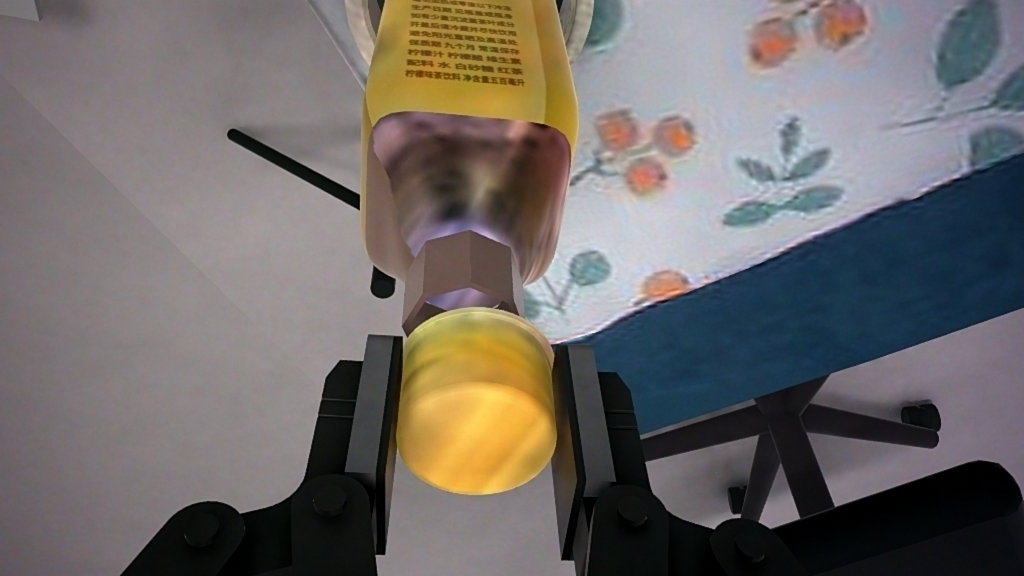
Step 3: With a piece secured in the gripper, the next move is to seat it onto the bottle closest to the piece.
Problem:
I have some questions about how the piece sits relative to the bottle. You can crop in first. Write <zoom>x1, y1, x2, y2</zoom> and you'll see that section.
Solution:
<zoom>350, 180, 620, 450</zoom>
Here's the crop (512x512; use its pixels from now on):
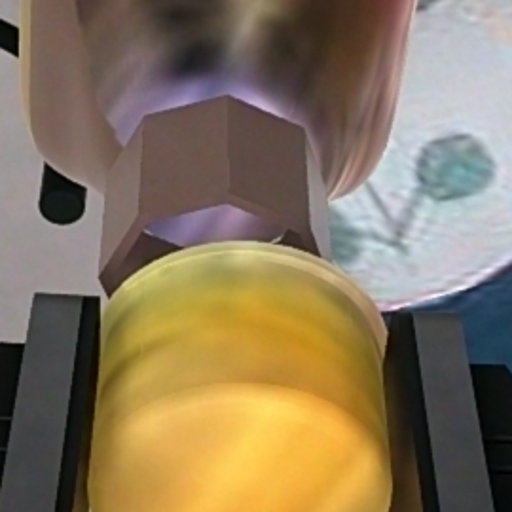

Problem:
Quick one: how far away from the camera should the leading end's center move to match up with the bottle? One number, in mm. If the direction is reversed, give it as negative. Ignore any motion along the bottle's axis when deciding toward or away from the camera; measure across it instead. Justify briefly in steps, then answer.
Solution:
Leading end at [241, 353], bottle at [216, 284]
Gap along the axis ≈ 9.2 mm
Pushed straight on, it lands at [240, 297]
Its miss has a component of 12.3 px farther from the camera
Scale that way ≈ 6.52 px/mm
Offset = 12.3 / 6.52 = 1.9 mm
Final answer: -1.9

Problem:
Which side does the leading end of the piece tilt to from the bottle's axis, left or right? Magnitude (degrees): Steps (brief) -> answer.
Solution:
Leading end at [241, 353]
20 mm back along its center line: [240, 490]
If it were straight, that would be at [242, 492]
The difference has a component of 1.2 px left
At about 9.92 px/mm, that's 1.2 / 9.92 = 0.1 mm
Its back end leans asin(0.1 / 20) = 0° that way
Final answer: 0°

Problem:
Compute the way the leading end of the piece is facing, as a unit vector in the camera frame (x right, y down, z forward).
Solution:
[-0.03, -0.62, 0.79]

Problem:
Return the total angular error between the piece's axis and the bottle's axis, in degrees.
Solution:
1
